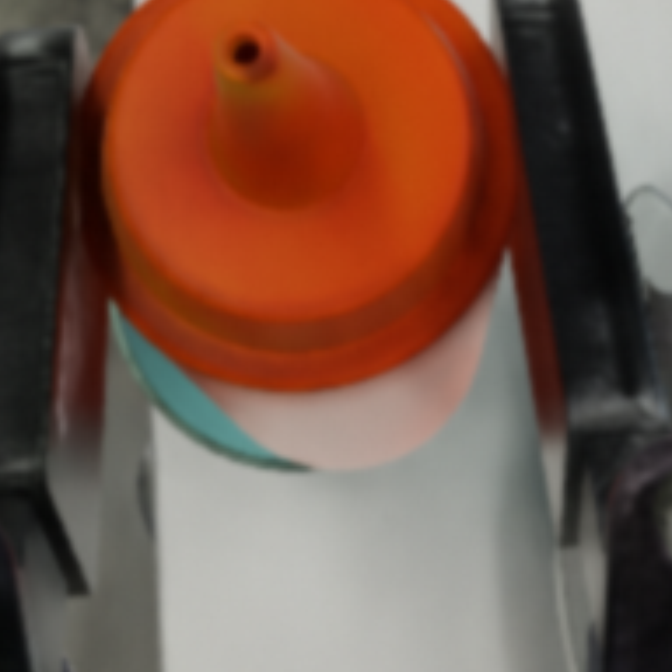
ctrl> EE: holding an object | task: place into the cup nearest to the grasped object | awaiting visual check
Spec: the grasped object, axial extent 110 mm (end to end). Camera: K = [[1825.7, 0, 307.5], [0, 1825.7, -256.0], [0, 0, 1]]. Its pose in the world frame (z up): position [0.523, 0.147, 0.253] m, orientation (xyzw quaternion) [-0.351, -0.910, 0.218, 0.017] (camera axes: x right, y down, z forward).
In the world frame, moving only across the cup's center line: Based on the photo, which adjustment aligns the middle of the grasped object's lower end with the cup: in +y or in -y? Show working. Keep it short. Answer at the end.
Move right ≈ -5.5 mm, along [-0.76, 0.65, 0.00]
Move down in the image ≈ -6.7 mm, along [0.65, 0.76, 0.00]
y: -5.5 × 0.65 + -6.7 × 0.76 = -8.7 mm
Answer: -y

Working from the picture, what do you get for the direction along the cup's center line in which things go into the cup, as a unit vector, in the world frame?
[0.00, 0.00, -1.00]

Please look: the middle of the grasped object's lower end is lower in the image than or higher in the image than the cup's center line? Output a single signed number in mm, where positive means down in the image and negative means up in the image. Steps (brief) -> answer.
Bottom at [340, 316], cup at [296, 262]
Gap along the axis ≈ 2.0 mm
Pushed straight in, it lands at [342, 319]
Its miss has a component of 57.0 px down in the image
Scale that way ≈ 8.57 px/mm
Offset = 57.0 / 8.57 = 6.7 mm
Answer: 6.7

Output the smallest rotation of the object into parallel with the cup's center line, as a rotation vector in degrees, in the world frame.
[1, 4, 0]

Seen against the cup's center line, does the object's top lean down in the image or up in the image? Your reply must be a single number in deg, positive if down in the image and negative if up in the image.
-1
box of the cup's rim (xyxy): [118, 80, 483, 459]
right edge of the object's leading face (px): [484, 316]
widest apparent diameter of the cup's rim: 382 px
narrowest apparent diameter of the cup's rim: 363 px
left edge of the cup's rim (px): [114, 266]
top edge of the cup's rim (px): [297, 79]
